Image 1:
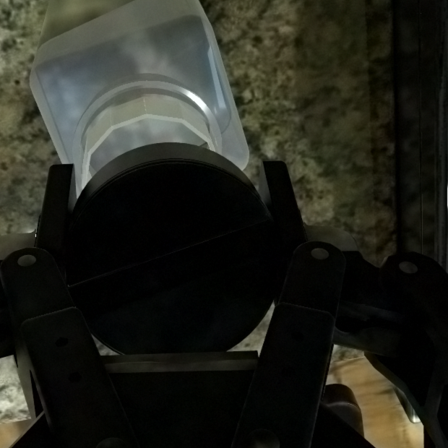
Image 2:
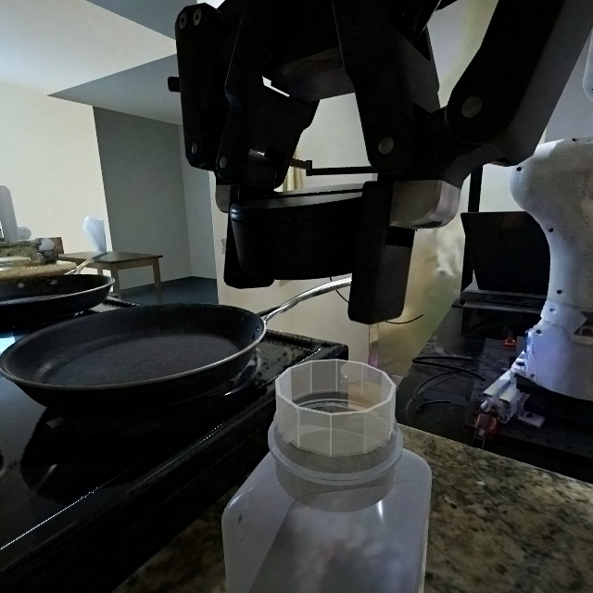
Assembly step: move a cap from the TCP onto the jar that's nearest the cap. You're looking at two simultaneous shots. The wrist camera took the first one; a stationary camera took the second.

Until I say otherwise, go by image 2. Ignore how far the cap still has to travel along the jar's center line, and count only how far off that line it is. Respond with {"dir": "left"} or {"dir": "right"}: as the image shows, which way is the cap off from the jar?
{"dir": "left"}
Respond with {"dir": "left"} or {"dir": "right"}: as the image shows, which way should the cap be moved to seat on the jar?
{"dir": "right"}
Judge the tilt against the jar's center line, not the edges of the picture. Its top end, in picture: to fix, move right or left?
right
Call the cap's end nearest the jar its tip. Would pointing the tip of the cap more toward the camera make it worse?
No
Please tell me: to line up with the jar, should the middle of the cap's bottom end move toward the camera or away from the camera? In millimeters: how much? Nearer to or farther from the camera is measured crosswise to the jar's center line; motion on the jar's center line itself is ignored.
6.1 mm away
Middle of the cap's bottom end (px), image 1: (169, 237)
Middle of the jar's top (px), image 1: (152, 179)
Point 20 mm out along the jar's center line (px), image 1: (156, 208)
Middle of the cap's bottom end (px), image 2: (316, 254)
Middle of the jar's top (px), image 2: (334, 382)
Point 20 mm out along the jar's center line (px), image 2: (334, 334)
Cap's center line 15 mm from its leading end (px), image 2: (312, 211)
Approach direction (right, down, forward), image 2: [0.02, 0.97, 0.23]
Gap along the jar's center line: 51.0 mm
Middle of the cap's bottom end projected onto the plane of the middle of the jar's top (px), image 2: (317, 389)
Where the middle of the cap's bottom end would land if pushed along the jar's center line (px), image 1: (155, 155)
